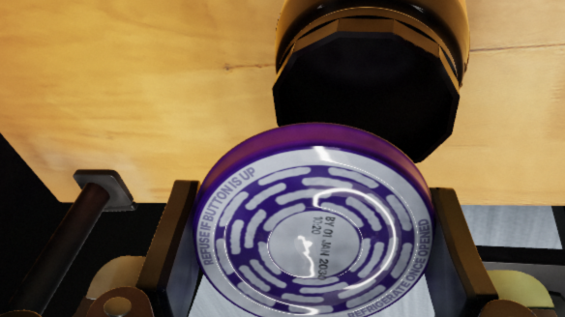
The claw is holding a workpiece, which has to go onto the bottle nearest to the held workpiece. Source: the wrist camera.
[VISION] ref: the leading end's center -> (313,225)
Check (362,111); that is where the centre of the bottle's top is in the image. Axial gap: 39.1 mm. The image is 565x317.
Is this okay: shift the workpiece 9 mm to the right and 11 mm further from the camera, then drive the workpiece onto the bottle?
Not yet. That move goes the wrong way. Tilt the workpiece's tail end 9 degrees to the left and 14 degrees further from the camera, pivoting on its leading end. Shift the workpiece 9 mm to the right and 11 mm nearer to the camera. Then push it straight on.
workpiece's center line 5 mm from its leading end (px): (313,237)
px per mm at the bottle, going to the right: 3.1
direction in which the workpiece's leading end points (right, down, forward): [0.00, -0.53, 0.85]
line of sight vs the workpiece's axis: 41 degrees
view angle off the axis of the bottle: 40 degrees
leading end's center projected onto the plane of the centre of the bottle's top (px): (330,132)
